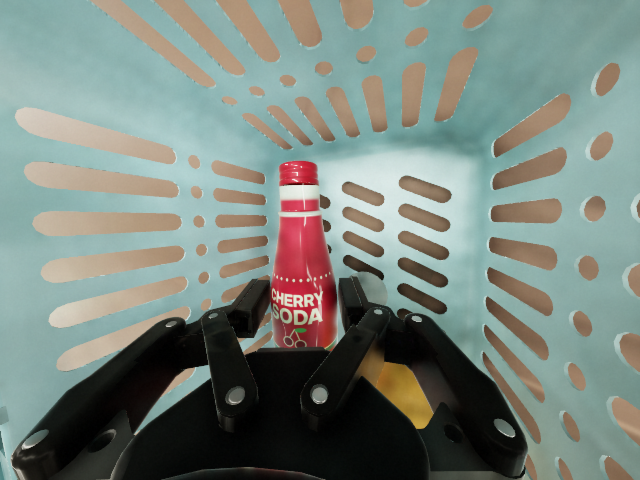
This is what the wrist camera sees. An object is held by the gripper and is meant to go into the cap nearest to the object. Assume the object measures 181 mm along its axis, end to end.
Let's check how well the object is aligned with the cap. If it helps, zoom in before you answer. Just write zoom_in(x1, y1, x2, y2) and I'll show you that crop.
zoom_in(170, 140, 380, 350)
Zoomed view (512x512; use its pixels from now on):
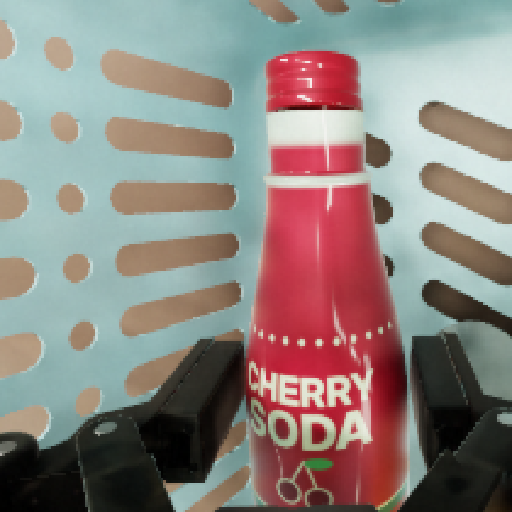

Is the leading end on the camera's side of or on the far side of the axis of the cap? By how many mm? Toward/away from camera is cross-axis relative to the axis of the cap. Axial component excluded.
Can't tell exactly from this view: probably between 20.0 mm to the camera's side and 2.0 mm to the camera's side. I'd look again from closer, or from another side.

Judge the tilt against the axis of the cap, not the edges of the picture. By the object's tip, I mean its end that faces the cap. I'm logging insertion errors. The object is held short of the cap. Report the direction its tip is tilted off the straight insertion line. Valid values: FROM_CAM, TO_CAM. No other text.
TO_CAM

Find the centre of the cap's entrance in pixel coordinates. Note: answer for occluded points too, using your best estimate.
(315, 114)

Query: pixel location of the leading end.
(315, 113)

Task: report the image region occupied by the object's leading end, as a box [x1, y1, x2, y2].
[266, 109, 363, 116]

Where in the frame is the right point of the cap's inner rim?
(359, 112)

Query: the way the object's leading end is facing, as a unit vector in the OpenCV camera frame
[-0.02, -0.98, -0.20]

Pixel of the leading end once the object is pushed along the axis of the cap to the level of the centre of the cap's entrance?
(315, 103)

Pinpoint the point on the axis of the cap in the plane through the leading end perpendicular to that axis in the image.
(316, 123)
